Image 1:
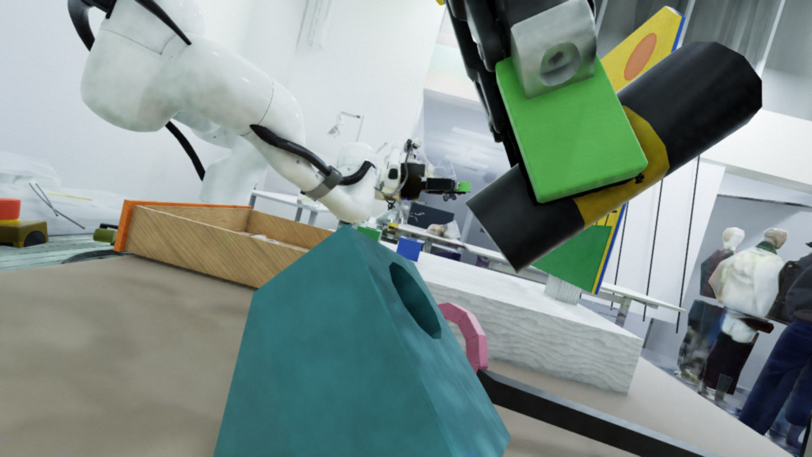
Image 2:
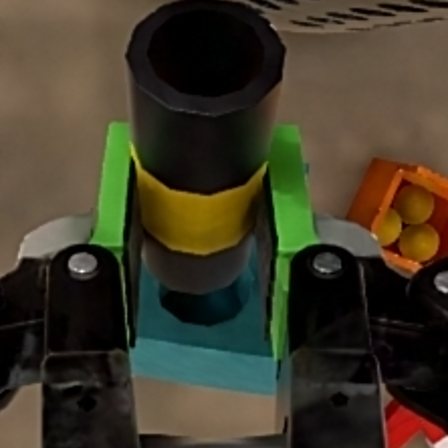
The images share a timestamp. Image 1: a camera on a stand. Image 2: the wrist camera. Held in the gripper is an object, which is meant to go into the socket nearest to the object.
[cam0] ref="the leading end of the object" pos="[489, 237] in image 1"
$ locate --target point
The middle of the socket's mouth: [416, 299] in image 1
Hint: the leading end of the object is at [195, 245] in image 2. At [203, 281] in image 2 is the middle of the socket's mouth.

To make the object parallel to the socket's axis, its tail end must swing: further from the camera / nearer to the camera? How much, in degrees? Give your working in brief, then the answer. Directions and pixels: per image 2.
If it were straight, the object would be seen about 27° from end-on
It's seen about 27° from end-on
Its tail end leans 27 - 27 = 0°
=> 0 deg
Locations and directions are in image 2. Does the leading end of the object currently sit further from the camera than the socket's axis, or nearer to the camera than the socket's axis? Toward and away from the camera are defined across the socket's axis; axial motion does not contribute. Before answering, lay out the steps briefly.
Image 2: leading end at [195, 245], socket at [203, 281]
Image 1: leading end at [489, 237], socket at [416, 299]
Let g be the gap along the axis, d the offset away from image 2's camera, and s the offset to the right in image 2
s ≈ -2.6 mm
In image 2 it looks 8.6 mm out along the axis: 0.42 g + 0.91 d + 0.01 s = 8.6
In image 1 it looks 29.0 mm out along the axis: 0.97 g - 0.05 d - 0.26 s = 29.0
Solving: g = 29.0 mm, d = -3.9 mm
=> nearer
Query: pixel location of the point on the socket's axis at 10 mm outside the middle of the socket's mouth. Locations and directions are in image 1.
[442, 281]
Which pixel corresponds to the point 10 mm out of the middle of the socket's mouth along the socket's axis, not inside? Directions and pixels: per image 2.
[204, 265]
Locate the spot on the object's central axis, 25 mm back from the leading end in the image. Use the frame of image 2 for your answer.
[198, 192]
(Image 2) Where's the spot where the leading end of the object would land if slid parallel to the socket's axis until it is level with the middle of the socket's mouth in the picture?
[193, 293]
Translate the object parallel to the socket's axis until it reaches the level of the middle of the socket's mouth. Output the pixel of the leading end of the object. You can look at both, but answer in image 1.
[412, 288]
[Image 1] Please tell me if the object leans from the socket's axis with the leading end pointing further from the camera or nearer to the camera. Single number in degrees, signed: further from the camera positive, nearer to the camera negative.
0
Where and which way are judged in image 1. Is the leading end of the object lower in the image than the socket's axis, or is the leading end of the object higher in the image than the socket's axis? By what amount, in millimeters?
3.2 mm higher
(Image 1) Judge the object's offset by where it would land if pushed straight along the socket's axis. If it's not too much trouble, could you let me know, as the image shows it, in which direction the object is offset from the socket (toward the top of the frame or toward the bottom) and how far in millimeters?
Toward the top of the frame, 3.2 mm
